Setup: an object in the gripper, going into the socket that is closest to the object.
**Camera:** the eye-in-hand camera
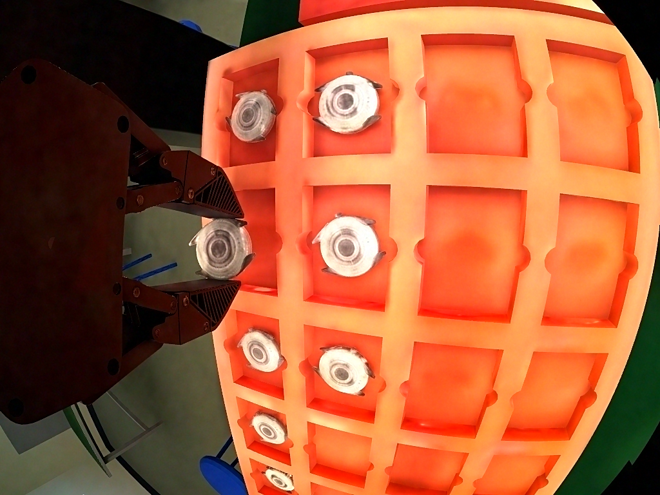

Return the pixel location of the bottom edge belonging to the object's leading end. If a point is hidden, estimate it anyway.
(231, 278)
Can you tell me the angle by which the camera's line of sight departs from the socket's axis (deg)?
42 degrees
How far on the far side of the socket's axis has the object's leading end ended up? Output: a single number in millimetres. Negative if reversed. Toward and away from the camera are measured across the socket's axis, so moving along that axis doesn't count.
-6
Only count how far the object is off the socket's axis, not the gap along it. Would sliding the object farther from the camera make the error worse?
No
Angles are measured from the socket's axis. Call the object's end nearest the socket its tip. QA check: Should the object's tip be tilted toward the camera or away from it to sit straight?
The tip should be tilted 17° toward the camera.
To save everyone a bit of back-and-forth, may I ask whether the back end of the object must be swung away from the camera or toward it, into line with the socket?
Away
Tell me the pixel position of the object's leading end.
(226, 249)
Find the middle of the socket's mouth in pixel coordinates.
(245, 242)
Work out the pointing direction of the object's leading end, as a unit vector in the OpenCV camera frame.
[0.17, 0.03, 0.99]
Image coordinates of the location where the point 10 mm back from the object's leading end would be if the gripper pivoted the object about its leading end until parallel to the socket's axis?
(215, 251)
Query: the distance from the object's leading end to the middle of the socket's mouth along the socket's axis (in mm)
28 mm
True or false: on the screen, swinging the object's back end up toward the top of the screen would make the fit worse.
True
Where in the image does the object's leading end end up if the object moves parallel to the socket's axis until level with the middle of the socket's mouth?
(251, 243)
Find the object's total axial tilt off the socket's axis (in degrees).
19 degrees
